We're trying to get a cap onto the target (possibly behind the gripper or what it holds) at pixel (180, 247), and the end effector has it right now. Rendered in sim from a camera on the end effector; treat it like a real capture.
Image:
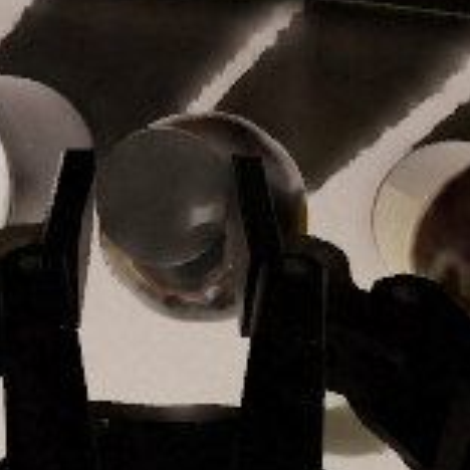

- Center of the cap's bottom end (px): (161, 190)
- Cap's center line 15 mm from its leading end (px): (163, 196)
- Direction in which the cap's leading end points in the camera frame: [-0.03, 0.02, 1.00]

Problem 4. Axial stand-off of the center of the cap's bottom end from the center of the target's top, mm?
Unclear from nearly end-on: probably 3 to 25 mm. A look from the side would help.
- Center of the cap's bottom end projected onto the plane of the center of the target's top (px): (164, 188)
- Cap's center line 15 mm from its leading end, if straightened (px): (153, 196)

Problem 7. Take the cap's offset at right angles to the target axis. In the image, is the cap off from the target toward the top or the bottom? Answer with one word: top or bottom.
top

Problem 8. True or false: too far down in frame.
False

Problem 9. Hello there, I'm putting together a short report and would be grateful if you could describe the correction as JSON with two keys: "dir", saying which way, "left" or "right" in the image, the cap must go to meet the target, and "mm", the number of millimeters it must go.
{"dir": "right", "mm": 4.0}

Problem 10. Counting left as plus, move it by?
-4.0 mm

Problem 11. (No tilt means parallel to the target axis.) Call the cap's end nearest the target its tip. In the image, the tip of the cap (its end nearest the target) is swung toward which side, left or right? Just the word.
left

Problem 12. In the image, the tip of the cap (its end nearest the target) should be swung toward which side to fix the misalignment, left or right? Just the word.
right
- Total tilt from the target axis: 9°
